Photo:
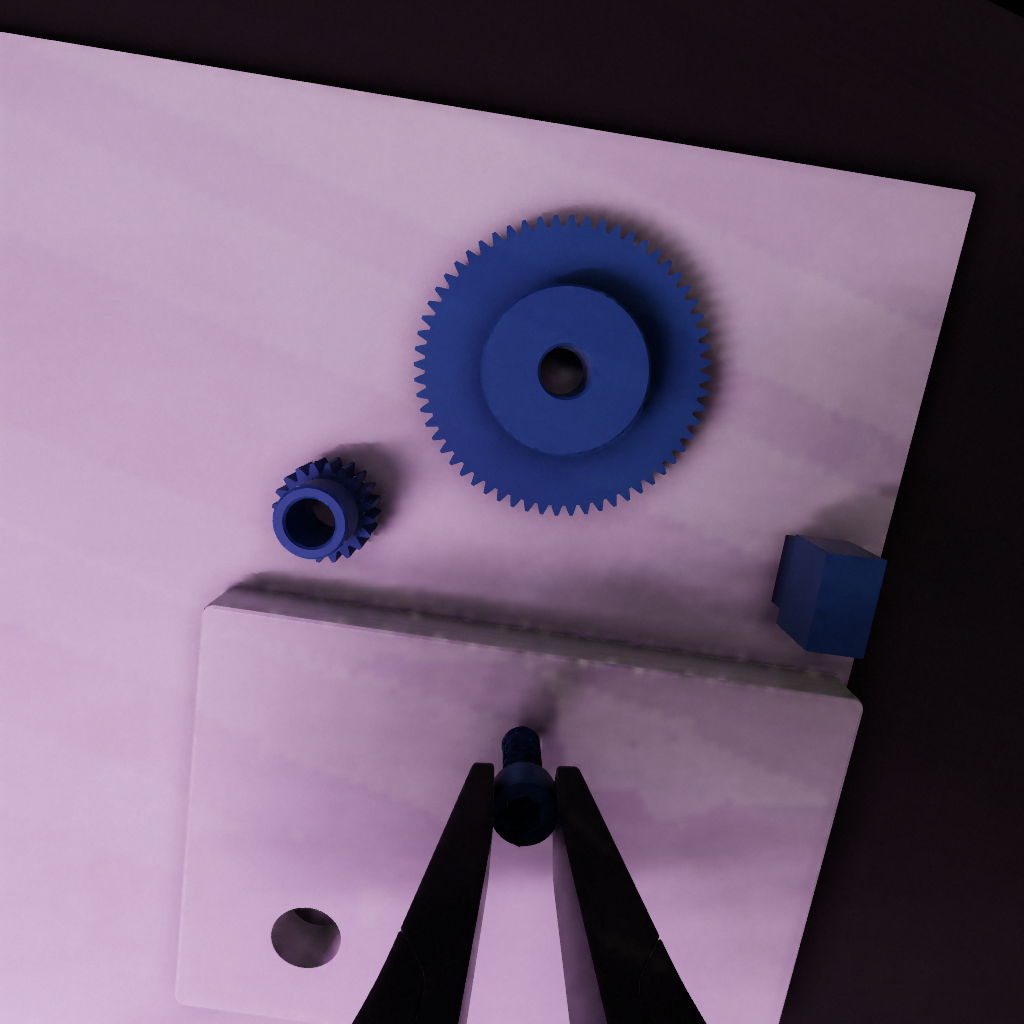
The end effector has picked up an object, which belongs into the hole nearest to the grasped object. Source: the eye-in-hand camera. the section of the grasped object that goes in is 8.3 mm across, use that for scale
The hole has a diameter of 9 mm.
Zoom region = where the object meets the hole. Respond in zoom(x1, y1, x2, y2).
zoom(440, 680, 610, 850)
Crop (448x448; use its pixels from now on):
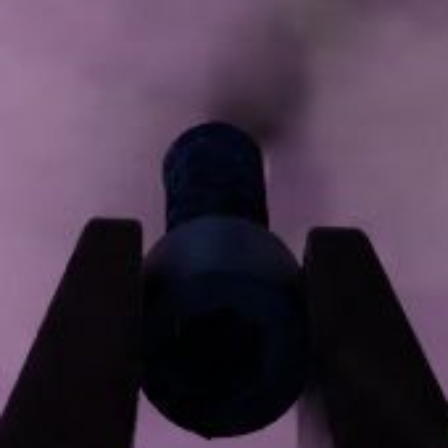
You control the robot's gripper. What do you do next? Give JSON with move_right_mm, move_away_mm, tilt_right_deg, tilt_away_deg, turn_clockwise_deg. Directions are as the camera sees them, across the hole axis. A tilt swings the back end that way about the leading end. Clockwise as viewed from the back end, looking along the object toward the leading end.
{"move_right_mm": 0.1, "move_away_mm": 3.0, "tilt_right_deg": -1, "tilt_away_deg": 3, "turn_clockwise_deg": 0}
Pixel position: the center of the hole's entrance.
[215, 173]
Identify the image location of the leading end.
[213, 165]
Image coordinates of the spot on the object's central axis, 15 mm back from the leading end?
[216, 255]
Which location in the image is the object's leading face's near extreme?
[213, 118]
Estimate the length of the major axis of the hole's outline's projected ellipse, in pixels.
104
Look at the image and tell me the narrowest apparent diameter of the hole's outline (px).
94
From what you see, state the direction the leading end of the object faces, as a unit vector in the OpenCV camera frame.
[0.00, -0.14, 0.99]
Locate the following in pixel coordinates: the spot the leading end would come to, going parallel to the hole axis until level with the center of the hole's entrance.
[213, 141]
